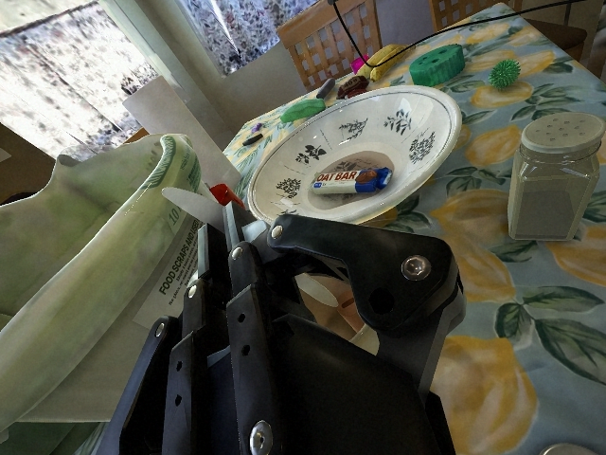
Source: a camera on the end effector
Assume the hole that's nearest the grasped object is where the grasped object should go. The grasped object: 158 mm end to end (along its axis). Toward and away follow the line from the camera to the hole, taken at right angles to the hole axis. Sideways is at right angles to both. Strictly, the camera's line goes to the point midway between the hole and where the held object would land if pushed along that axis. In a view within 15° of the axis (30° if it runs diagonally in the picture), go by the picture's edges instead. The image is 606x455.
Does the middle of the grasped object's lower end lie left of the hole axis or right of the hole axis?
Left

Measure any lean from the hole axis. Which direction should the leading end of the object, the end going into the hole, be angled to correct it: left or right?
left

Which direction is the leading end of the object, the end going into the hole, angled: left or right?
right
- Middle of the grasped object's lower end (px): x=337, y=305
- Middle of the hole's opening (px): x=348, y=302
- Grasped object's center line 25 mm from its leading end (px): x=321, y=294
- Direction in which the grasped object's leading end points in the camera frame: [0.58, 0.55, 0.59]
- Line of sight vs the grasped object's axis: 36°
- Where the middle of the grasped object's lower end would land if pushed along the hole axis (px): x=339, y=307
